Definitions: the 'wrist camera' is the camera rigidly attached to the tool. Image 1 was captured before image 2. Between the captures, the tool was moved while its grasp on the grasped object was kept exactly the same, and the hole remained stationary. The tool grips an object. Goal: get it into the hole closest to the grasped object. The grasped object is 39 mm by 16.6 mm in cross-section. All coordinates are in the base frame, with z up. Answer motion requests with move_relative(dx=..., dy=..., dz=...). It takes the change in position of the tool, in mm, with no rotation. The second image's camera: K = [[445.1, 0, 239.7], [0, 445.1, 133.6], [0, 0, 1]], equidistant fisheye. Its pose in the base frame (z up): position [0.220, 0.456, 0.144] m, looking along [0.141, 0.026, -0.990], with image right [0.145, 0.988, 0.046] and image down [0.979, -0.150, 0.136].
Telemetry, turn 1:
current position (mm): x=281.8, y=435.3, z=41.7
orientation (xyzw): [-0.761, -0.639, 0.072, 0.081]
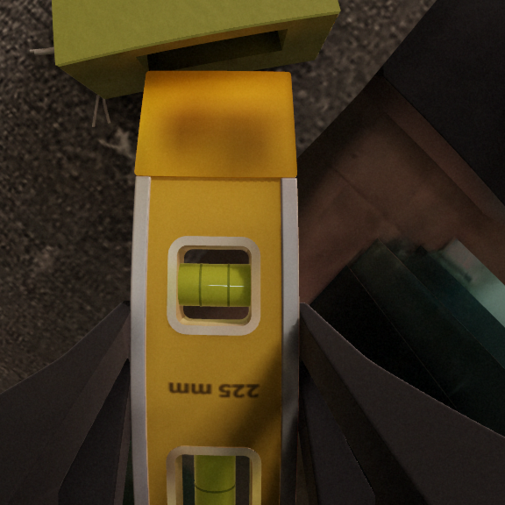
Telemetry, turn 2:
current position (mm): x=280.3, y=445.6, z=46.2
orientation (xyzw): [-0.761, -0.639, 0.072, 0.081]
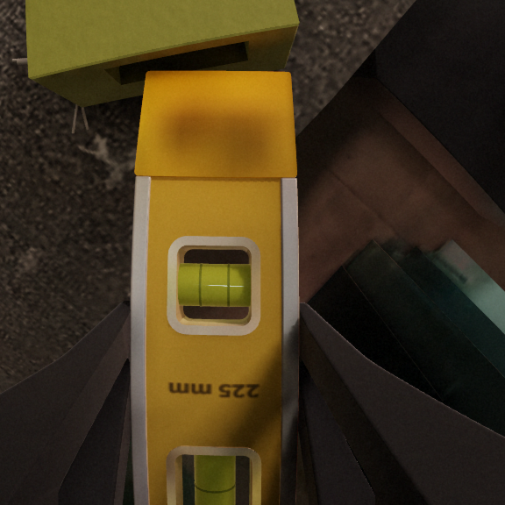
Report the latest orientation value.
[-0.761, -0.639, 0.072, 0.081]
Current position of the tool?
x=280.3, y=445.6, z=46.2
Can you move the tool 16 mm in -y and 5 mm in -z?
move_relative(dx=0.0, dy=-16.0, dz=-5.0)
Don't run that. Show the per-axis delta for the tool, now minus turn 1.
x=-1.5, y=10.3, z=4.5
